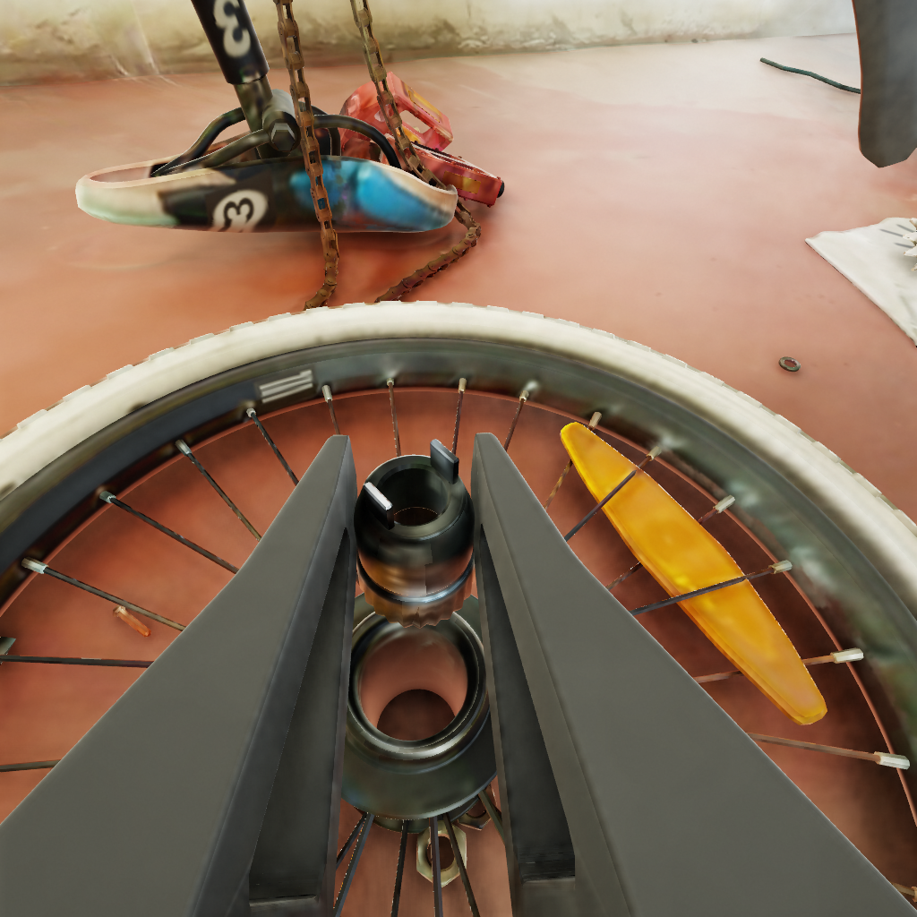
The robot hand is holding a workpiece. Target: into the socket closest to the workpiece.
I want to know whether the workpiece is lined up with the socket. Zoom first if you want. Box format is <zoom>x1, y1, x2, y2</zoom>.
<zoom>190, 440, 630, 880</zoom>
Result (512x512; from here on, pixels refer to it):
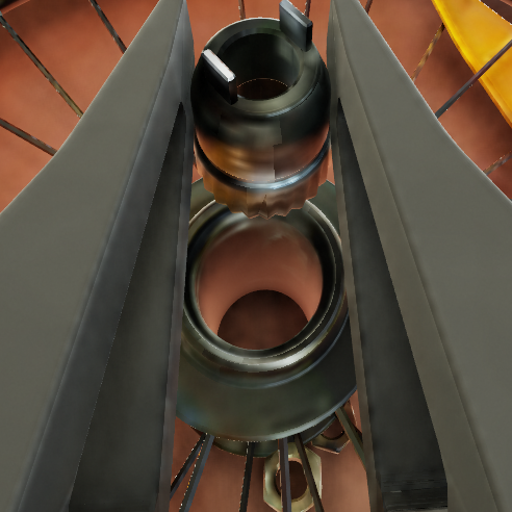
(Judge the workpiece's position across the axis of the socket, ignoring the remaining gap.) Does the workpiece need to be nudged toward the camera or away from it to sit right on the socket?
Toward it
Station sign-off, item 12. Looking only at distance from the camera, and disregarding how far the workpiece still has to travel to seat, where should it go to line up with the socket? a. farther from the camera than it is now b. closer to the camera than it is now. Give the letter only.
b
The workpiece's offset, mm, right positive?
2.6 mm
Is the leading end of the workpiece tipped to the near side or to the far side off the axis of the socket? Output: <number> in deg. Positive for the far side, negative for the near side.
0
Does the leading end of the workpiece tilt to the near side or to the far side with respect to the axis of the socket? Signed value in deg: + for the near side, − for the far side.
0
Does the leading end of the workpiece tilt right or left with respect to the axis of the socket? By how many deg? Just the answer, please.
1° right
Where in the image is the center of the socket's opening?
(258, 269)
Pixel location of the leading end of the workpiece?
(265, 160)
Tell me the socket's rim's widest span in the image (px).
167
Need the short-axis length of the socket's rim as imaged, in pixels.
157
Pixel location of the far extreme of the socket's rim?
(254, 193)
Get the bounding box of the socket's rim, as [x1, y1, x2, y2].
[177, 193, 337, 359]
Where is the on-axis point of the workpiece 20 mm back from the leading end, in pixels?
(261, 103)
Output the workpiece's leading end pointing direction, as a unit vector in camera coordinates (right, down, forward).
[-0.03, 0.63, 0.78]
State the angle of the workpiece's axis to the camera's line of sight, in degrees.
26
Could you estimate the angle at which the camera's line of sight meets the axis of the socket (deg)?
17
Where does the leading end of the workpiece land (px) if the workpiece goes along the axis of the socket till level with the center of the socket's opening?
(267, 229)
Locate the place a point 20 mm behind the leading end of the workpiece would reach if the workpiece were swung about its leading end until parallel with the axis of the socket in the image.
(262, 102)
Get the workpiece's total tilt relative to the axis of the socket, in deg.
1
